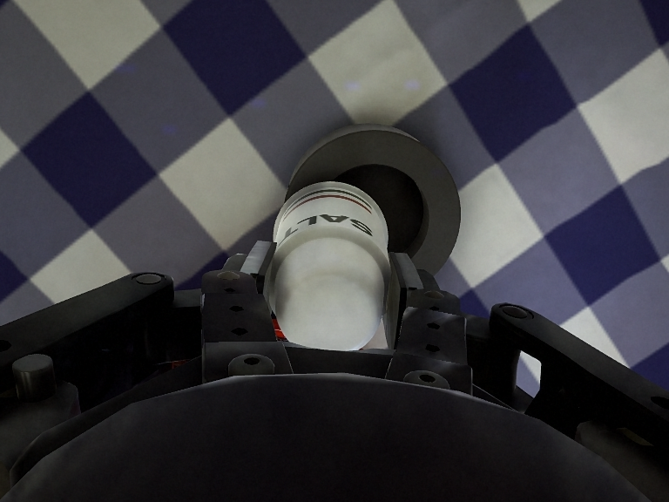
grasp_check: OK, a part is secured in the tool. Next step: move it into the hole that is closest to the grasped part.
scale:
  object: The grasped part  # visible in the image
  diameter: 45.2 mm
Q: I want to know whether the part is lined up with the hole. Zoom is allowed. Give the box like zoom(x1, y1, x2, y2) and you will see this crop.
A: zoom(120, 100, 440, 420)
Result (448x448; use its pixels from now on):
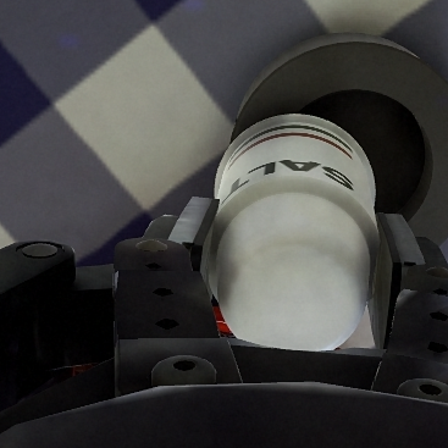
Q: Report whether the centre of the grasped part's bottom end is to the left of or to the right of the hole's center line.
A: left
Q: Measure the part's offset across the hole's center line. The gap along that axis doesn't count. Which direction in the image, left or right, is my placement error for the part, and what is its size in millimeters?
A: Left, 17.4 mm
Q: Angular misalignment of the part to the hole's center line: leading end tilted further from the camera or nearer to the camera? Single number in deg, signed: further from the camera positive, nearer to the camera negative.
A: 0.3
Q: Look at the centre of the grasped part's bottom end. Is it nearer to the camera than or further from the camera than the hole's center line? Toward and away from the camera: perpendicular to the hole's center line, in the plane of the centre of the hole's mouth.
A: further
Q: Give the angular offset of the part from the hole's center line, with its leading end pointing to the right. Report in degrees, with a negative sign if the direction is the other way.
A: 1.4
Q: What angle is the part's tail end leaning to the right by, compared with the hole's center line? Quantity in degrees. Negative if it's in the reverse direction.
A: -1.4
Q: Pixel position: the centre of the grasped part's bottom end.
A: (294, 191)
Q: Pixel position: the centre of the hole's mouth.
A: (353, 169)
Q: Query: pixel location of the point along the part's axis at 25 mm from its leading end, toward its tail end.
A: (294, 221)
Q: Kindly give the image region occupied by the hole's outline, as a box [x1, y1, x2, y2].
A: [273, 89, 433, 244]
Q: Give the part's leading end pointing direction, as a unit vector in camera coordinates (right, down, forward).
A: [0.00, -0.32, 0.95]
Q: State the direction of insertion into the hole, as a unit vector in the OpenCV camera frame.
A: [-0.02, -0.32, 0.95]
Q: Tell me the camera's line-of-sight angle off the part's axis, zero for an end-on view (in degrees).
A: 17.3
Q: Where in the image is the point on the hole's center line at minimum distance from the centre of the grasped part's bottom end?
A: (354, 172)
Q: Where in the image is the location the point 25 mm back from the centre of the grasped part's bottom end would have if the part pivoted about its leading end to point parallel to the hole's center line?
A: (296, 221)
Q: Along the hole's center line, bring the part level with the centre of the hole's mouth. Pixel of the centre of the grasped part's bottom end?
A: (294, 188)
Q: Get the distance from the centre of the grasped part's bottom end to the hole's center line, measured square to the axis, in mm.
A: 17.6
